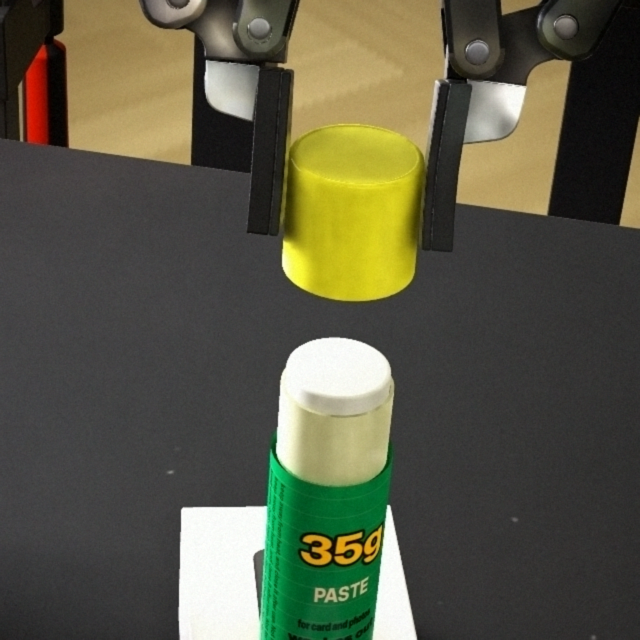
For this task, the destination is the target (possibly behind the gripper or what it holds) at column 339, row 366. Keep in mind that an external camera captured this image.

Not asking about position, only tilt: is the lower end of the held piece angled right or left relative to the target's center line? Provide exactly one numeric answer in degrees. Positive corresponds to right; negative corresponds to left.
0

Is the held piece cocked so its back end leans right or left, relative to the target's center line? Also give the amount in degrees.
0°

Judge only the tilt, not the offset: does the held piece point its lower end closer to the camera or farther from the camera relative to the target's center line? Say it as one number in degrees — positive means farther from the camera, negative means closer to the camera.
-1

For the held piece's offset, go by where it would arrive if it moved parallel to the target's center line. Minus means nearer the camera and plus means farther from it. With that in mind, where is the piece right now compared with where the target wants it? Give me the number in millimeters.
+2 mm

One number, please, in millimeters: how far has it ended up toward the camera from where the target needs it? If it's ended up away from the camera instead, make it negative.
-2 mm
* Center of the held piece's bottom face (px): (348, 266)
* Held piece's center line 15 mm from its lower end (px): (352, 208)
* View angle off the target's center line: 54°
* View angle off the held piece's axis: 59°
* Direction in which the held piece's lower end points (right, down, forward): [-0.06, 0.84, 0.54]
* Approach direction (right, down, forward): [-0.06, 0.82, 0.56]
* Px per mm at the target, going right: 4.2
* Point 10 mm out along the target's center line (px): (342, 331)
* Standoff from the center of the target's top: 27 mm
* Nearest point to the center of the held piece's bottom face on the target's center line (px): (347, 270)
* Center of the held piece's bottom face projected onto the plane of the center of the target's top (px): (340, 362)
